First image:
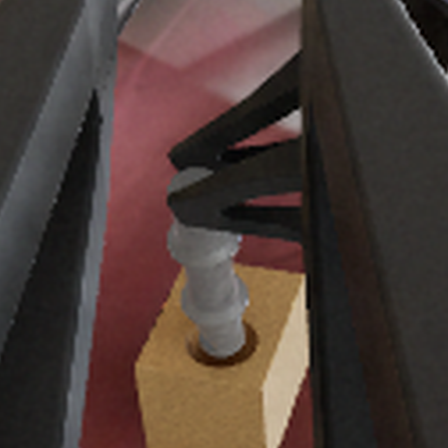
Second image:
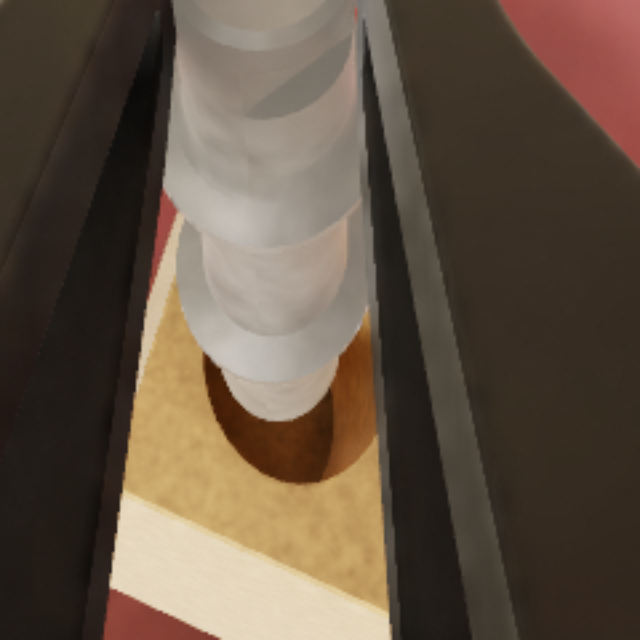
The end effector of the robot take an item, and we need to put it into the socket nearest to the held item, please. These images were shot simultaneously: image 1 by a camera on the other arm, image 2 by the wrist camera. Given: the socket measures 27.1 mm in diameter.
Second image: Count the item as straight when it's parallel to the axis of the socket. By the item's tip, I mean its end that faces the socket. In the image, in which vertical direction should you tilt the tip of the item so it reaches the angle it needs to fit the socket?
Up
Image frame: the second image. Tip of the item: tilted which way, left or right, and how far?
13° to the right
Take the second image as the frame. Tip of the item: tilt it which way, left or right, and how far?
13° to the left
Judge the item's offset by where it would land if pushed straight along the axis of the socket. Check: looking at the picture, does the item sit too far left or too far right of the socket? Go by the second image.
Too far left
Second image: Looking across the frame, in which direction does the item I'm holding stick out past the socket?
To the left.
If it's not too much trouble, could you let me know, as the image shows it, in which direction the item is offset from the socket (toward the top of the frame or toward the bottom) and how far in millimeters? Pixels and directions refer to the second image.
Toward the bottom of the frame, 1 mm
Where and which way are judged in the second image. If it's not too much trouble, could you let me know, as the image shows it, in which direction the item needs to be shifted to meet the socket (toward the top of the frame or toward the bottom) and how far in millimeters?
Toward the top of the frame, 1 mm
